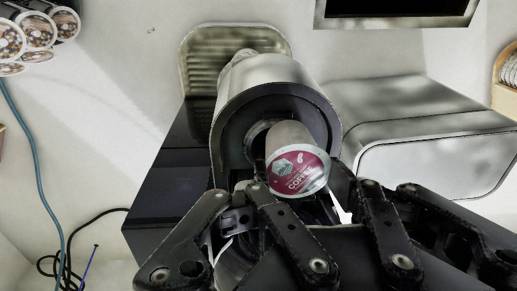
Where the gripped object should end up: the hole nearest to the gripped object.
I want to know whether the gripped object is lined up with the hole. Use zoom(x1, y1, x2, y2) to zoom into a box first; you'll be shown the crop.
zoom(190, 80, 330, 220)
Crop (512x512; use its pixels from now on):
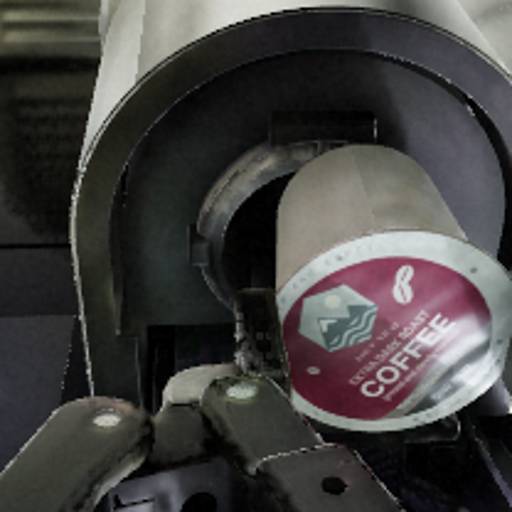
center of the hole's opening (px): (317, 251)
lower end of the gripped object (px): (356, 213)
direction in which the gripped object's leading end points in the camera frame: [-0.05, -0.56, 0.83]
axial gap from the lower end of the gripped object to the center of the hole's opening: 1.1 mm
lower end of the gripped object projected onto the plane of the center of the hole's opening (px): (356, 211)
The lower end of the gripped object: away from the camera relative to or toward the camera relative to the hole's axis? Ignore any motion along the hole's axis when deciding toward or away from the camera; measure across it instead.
toward
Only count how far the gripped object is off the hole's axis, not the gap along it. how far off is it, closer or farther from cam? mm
closer, 8.7 mm
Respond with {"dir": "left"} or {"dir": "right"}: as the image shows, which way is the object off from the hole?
{"dir": "right"}
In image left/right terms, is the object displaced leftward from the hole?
No
